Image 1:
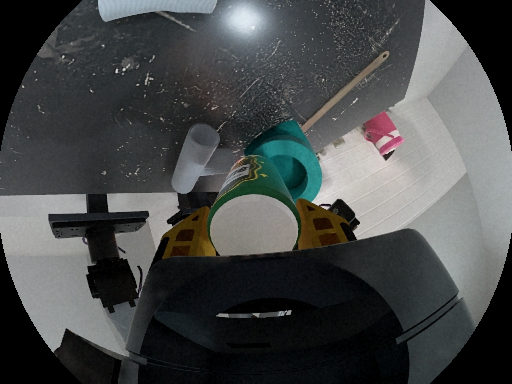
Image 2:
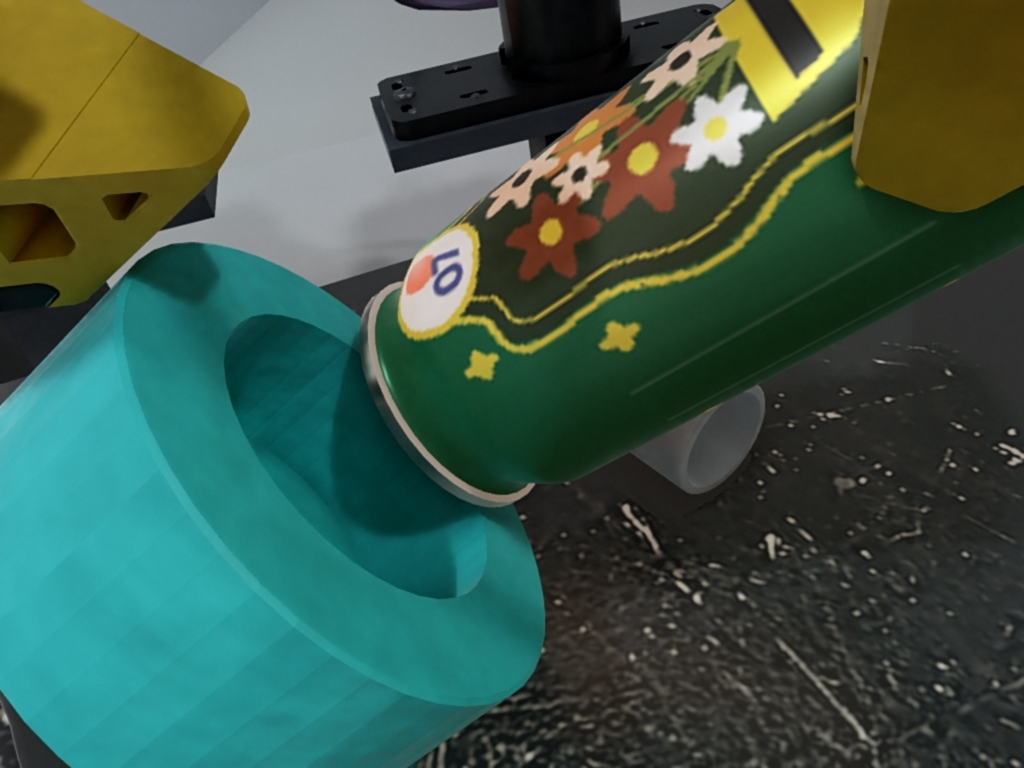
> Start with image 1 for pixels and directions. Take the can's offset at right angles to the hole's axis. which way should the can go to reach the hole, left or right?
right
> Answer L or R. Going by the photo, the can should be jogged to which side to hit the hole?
R
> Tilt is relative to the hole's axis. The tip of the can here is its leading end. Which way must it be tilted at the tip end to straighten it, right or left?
right
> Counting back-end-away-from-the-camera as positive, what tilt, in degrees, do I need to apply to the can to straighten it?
10 degrees
